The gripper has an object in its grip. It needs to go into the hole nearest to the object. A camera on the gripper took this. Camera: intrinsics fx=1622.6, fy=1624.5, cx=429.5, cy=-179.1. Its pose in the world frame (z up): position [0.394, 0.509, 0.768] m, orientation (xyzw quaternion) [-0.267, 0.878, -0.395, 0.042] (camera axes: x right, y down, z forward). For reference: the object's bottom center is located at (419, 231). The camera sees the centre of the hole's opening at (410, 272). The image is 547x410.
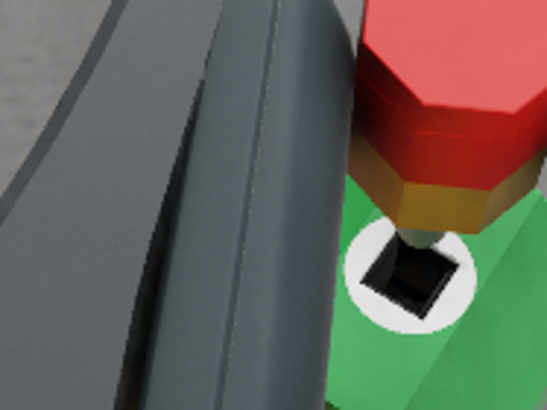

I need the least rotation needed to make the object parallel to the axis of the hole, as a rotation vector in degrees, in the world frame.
[7, 2, 0]

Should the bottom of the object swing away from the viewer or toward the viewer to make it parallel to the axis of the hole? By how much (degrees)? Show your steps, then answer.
If it were straight, the object would be seen about 33° from end-on
It's seen about 26° from end-on
Its rear end leans 33 - 26 = 7° toward the viewer, so its bottom points away from the viewer
Final answer: toward, 7°

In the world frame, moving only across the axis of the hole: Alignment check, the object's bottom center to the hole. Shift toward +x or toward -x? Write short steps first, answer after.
Move to the right ≈ 0.1 mm, along [-0.95, -0.32, 0.00]
Move away from the viewer ≈ 2.9 mm, along [0.32, -0.95, 0.00]
x: 0.1 × -0.95 + 2.9 × 0.32 = 0.8 mm
Final answer: +x

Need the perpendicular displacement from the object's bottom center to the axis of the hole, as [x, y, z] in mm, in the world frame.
[0.8, -2.8, 0.0]

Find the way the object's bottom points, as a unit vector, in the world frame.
[0.04, -0.12, -0.99]

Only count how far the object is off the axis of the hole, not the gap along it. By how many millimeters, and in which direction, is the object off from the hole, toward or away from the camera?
2.9 mm toward the camera

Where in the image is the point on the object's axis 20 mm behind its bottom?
(445, 125)

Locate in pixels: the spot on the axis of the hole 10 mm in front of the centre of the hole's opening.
(424, 216)

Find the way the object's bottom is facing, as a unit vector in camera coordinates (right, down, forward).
[-0.11, 0.63, 0.77]

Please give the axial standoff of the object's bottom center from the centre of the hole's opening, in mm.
11.9 mm

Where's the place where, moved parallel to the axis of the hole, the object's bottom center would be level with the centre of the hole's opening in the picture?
(403, 297)
